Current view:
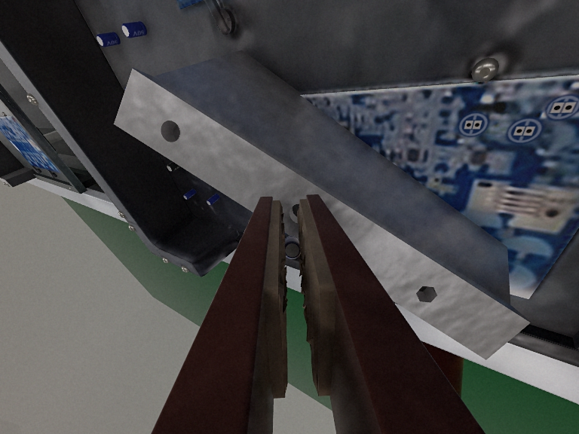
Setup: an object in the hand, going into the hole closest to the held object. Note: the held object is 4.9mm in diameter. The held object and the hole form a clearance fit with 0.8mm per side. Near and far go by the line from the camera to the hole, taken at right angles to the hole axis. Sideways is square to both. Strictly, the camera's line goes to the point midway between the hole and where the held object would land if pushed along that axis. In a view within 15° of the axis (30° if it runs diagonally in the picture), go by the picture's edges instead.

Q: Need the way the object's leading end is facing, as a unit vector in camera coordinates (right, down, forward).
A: [-0.02, -0.06, 1.00]
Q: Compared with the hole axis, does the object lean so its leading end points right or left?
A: Left
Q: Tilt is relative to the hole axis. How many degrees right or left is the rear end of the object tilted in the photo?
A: 4.5° right.
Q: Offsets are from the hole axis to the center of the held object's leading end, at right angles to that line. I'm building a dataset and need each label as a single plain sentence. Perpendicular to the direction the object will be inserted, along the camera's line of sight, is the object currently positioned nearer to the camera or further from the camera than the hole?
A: It is positioned further from the camera.
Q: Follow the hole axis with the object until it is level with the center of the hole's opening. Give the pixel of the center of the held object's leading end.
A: [293, 236]
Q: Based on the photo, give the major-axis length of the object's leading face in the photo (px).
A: 16 px
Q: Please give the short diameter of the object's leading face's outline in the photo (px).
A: 16 px
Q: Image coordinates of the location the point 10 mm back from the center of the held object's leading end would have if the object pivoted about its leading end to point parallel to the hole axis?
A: [286, 256]
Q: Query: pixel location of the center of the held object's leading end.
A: [291, 243]
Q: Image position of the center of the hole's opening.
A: [299, 213]
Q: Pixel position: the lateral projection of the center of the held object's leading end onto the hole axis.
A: [297, 218]
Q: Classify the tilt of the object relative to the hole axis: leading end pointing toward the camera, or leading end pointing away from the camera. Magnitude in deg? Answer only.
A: Away, 13.8 degrees
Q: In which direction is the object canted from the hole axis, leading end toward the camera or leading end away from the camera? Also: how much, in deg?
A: Away, 13.8 degrees
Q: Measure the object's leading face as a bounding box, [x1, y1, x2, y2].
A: [283, 235, 299, 251]
